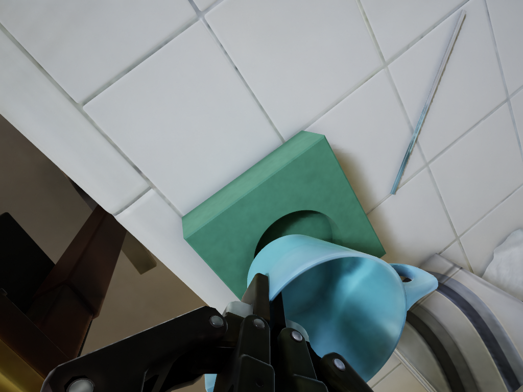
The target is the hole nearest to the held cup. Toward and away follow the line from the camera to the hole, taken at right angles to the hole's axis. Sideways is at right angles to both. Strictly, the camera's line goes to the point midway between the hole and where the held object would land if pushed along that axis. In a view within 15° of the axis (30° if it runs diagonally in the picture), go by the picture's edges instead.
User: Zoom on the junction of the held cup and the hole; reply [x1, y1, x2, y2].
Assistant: [180, 172, 400, 392]
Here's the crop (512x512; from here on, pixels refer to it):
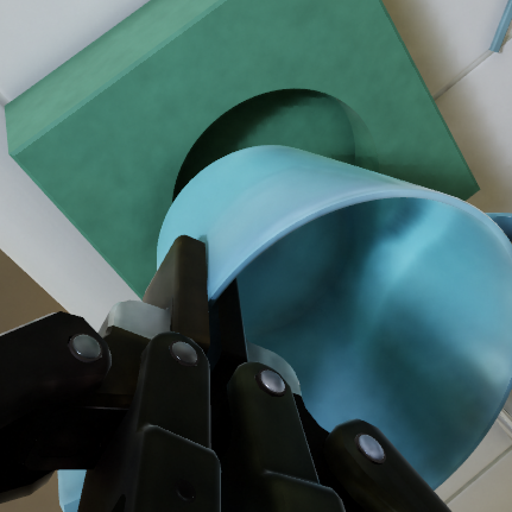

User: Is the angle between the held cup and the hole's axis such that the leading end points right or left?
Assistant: left

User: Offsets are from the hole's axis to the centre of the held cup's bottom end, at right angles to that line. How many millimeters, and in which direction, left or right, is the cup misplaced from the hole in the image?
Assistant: 15.9 mm, left

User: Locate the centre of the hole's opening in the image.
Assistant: (279,193)

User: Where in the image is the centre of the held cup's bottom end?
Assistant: (254,238)

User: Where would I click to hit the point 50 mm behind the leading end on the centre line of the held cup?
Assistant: (330,336)

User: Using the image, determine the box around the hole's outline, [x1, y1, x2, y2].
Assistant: [172, 88, 378, 289]

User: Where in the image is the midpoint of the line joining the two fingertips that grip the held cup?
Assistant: (188,276)

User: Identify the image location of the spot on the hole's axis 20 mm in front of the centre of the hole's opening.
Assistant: (304,223)

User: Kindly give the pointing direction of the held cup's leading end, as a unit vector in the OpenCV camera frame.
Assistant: [-0.30, -0.25, 0.92]

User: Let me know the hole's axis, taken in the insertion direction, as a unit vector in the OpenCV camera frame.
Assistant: [-0.28, -0.29, 0.91]

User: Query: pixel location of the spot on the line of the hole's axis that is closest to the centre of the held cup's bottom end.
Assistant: (298,215)

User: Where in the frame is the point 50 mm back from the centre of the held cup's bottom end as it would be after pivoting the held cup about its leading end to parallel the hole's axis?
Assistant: (326,343)

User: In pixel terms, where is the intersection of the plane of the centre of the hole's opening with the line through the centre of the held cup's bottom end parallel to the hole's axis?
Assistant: (238,214)
